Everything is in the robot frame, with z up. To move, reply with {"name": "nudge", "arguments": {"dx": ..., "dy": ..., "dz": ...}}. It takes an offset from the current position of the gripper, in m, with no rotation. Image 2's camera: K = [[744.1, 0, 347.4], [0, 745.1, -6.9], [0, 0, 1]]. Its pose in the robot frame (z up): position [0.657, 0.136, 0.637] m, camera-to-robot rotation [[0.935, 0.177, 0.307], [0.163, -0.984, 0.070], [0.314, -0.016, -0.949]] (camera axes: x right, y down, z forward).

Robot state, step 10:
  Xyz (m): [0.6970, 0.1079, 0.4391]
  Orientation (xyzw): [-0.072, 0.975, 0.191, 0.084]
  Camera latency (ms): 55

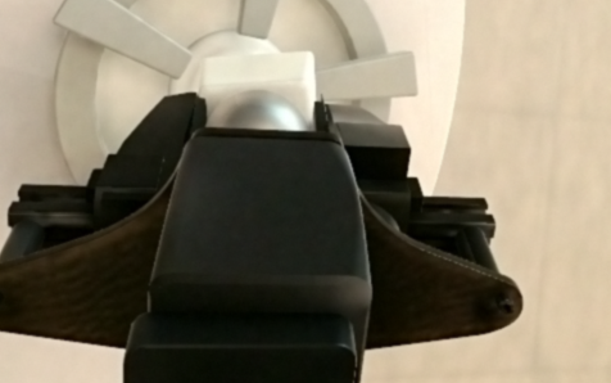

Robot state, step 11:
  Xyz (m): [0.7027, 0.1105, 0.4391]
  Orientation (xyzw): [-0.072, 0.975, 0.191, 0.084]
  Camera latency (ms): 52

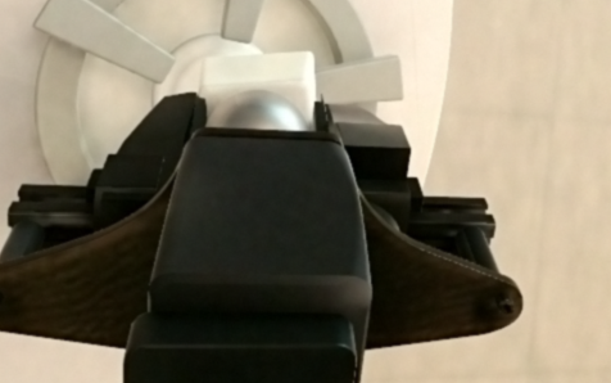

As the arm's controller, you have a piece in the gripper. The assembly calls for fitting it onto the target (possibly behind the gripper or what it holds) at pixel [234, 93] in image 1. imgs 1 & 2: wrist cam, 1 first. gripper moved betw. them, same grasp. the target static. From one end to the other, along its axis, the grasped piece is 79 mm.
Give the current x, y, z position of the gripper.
[0.7027, 0.1105, 0.4391]
